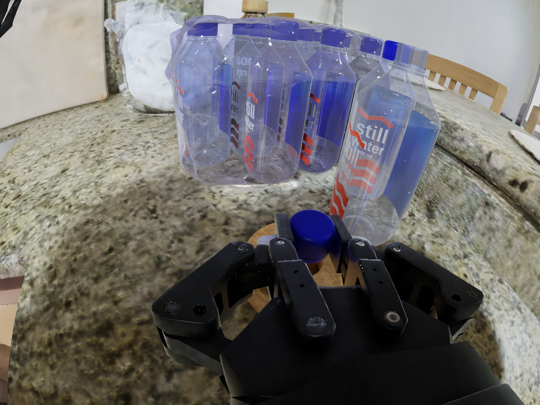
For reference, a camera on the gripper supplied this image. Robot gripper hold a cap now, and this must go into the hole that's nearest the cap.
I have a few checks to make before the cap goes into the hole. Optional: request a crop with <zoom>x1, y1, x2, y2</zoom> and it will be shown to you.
<zoom>250, 210, 360, 320</zoom>
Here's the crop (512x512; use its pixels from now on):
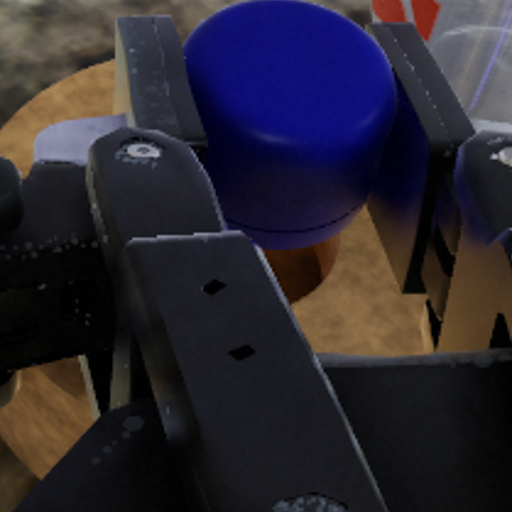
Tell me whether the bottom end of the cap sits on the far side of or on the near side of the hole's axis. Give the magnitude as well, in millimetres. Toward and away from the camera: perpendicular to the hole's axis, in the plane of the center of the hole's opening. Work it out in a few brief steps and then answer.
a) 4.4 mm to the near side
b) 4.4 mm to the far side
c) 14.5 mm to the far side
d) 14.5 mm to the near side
Leading end at (267, 166), hole at (230, 221)
Gap along the axis ≈ 18.2 mm
Pushed straight in, it lands at (243, 248)
Its miss has a component of 21.8 px to the near side
Scale that way ≈ 5.0 px/mm
Offset = 21.8 / 5.0 = 4.4 mm
Answer: a
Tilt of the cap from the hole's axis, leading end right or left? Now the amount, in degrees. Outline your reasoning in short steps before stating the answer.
Leading end at (267, 166)
20 mm back along its center line: (291, 65)
If it were straight, that would be at (296, 61)
The difference has a component of 3.1 px left
At about 7.81 px/mm, that's 3.1 / 7.81 = 0.4 mm
Its rear end leans asin(0.4 / 20) = 1° that way, so its leading end points right
Answer: Right, 1°
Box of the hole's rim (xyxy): [119, 141, 340, 312]
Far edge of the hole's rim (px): (252, 145)
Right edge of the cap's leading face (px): (368, 191)
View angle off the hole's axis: 41°
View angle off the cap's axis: 41°
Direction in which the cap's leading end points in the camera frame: [-0.06, 0.76, 0.65]
